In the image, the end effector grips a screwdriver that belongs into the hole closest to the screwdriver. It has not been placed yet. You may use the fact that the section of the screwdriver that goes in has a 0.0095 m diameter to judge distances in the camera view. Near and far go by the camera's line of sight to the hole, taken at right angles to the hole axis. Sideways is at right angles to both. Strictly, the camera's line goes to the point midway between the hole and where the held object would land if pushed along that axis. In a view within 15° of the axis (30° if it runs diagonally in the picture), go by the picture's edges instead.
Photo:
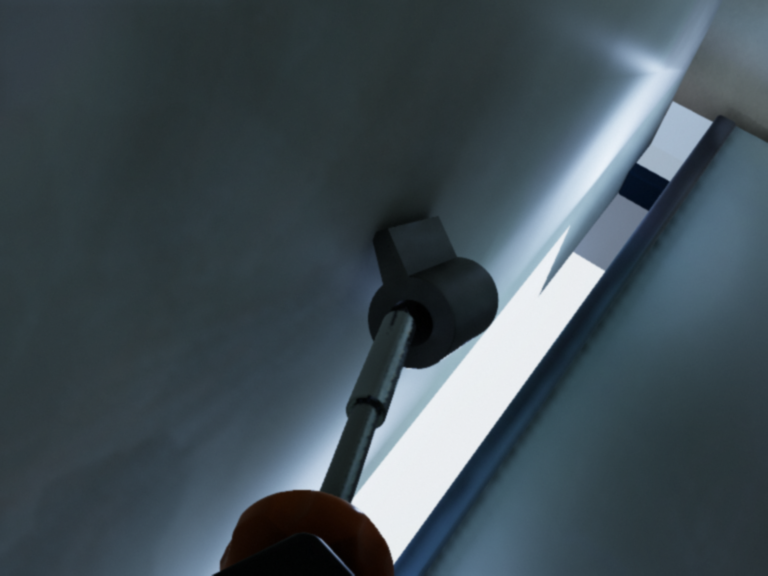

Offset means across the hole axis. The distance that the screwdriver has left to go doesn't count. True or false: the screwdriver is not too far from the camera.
True
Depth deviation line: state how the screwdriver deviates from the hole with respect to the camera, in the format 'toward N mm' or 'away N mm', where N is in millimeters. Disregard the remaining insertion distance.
toward 2 mm
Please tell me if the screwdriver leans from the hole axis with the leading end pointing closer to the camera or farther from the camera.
farther
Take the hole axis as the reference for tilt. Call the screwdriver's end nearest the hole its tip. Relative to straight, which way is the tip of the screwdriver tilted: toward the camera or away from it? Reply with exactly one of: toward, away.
away
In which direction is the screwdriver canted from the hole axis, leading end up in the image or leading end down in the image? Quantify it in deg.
18.2° up
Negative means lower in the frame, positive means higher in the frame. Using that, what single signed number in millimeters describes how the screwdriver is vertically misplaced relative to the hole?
+4 mm
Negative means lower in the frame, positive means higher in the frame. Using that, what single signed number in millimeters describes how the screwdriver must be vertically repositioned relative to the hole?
-4 mm
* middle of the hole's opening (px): [410, 323]
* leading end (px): [405, 308]
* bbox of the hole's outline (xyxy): [388, 299, 432, 346]
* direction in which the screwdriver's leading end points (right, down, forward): [0.17, -0.39, 0.90]
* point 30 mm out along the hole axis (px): [365, 346]
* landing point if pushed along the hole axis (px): [410, 306]
